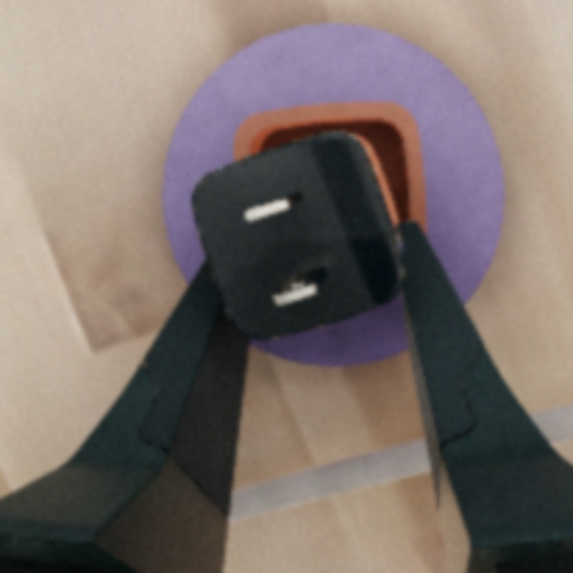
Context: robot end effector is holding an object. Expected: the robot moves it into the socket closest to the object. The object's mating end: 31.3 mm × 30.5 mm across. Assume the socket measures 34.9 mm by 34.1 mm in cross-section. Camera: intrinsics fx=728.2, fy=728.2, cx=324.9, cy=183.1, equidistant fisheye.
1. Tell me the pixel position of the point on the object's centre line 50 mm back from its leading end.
(284, 249)
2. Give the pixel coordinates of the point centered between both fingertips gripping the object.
(322, 245)
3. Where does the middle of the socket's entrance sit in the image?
(329, 197)
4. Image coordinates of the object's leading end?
(320, 216)
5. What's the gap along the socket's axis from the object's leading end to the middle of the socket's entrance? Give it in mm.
Can't tell exactly from nearly end-on: probably 0 to 11 mm. A side view would help.
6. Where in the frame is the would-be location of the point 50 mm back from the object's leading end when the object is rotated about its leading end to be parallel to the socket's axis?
(283, 243)
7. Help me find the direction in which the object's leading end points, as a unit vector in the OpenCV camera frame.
[0.10, -0.05, 0.99]
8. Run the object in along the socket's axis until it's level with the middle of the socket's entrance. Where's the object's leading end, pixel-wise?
(322, 215)
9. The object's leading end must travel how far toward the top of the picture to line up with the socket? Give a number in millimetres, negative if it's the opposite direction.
4.0
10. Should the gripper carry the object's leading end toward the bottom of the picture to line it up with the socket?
No
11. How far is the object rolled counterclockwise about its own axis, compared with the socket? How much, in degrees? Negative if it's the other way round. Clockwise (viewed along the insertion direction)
14
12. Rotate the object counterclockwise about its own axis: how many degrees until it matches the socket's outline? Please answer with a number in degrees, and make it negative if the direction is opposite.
-14
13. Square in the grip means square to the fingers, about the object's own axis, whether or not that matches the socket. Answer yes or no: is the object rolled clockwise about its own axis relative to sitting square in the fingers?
No
